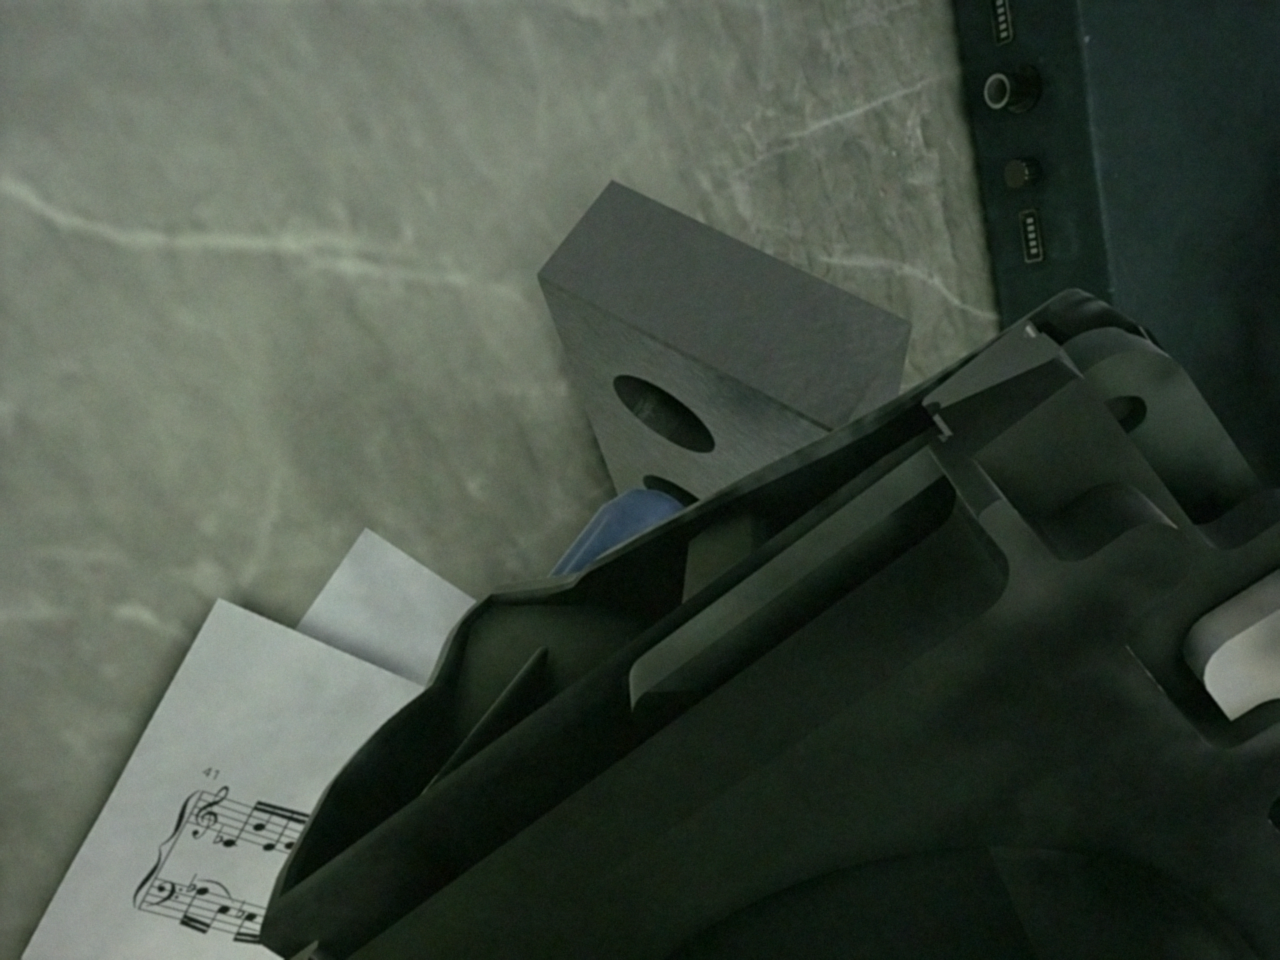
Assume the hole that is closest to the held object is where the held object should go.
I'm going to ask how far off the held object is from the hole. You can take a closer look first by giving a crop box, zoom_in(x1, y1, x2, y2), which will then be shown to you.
zoom_in(540, 250, 860, 570)
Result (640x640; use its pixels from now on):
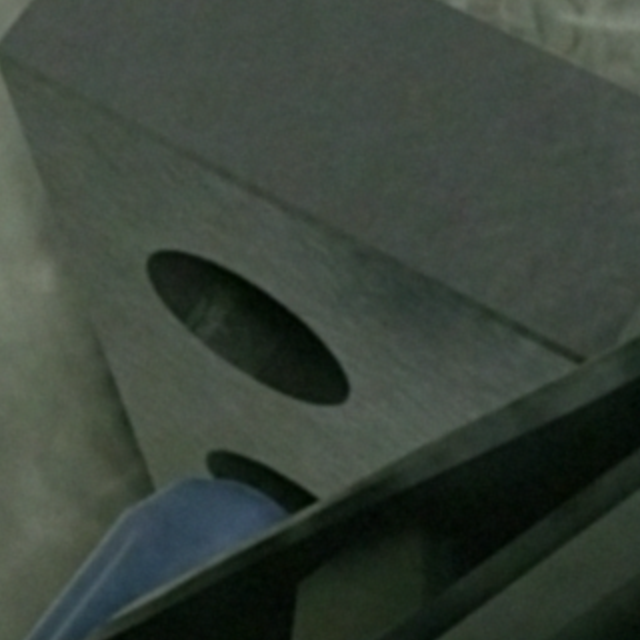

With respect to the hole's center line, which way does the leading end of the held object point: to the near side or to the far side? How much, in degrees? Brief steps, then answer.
If it were straight, the held object would be seen about 75° from end-on
It's seen about 73° from end-on
Its rear end leans 75 - 73 = 2° to the near side, so its leading end points to the far side
Final answer: 2° to the far side

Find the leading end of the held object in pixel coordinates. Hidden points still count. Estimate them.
(266, 517)

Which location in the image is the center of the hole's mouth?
(246, 329)

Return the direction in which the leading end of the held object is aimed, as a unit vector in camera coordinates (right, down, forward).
[0.58, -0.76, 0.30]

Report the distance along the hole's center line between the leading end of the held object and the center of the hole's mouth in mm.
13.8 mm

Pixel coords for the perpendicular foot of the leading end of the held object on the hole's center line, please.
(162, 447)

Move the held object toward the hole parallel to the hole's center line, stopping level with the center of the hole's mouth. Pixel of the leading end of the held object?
(348, 397)

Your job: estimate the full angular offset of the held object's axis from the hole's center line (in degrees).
3
